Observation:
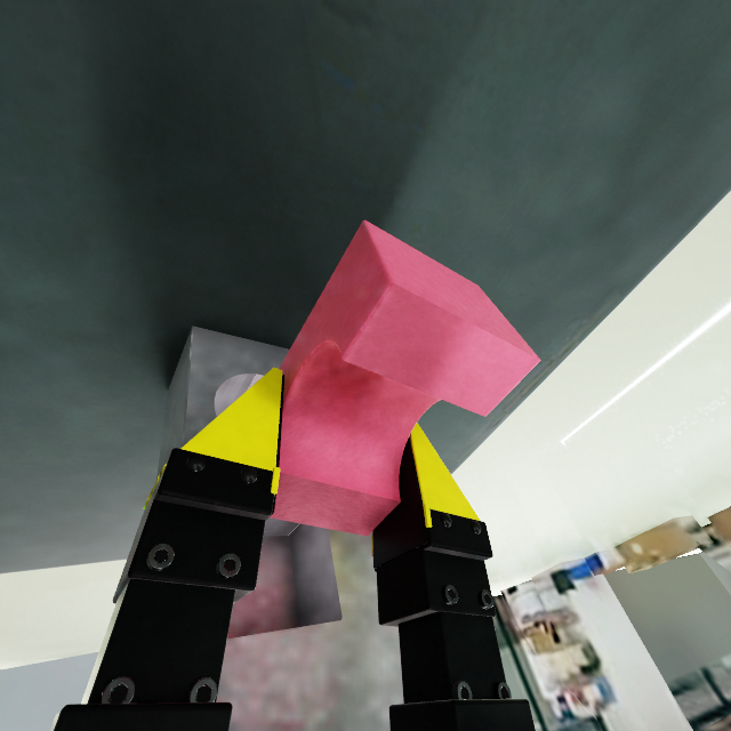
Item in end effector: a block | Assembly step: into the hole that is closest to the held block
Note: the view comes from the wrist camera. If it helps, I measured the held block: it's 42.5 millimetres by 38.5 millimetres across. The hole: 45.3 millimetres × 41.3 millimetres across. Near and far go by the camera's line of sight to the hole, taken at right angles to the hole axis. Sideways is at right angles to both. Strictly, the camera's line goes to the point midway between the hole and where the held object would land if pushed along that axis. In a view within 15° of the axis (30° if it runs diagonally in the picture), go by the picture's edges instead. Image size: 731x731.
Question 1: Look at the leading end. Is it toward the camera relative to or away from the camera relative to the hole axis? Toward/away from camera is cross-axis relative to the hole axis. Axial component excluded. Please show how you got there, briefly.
Leading end at (307, 472), hole at (273, 558)
Gap along the axis ≈ 24.7 mm
Pushed straight in, it lands at (279, 505)
Its miss has a component of 41.3 px away from the camera
Scale that way ≈ 2.67 px/mm
Offset = 41.3 / 2.67 = 15.5 mm
Answer: Away
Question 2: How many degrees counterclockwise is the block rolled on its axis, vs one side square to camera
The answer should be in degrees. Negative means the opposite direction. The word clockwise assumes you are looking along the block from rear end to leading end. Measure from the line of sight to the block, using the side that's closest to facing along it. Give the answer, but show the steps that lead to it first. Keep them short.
Across its leading end, its midline runs from (246, 457) to (361, 485)
Square to the camera, that would run from (258, 434) to (358, 511)
So it's rolled about 30° counterclockwise
Answer: 30
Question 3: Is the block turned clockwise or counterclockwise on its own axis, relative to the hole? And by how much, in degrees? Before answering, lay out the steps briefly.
Across its leading end, its midline runs from (246, 457) to (361, 485)
Matched to the hole, that would run from (246, 467) to (359, 477)
So it's rolled about 10° clockwise
Answer: Clockwise, 10°
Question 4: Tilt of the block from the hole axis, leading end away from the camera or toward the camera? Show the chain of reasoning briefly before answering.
Leading end at (307, 472)
50 mm back along its center line: (387, 364)
If it were straight, that would be at (388, 378)
The difference has a component of 10.6 px away from the camera
At about 2.0 px/mm, that's 10.6 / 2.0 = 5.3 mm
Its rear end leans asin(5.3 / 50) = 6° that way, so its leading end points toward the camera
Answer: Toward
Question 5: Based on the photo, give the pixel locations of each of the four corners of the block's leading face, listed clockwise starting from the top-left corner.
(252, 414), (355, 445), (369, 536), (239, 511)
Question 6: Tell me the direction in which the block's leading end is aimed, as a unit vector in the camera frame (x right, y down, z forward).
[-0.51, 0.73, 0.46]
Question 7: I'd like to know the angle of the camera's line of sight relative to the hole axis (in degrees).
28°
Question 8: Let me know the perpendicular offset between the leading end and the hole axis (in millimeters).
19.1 mm
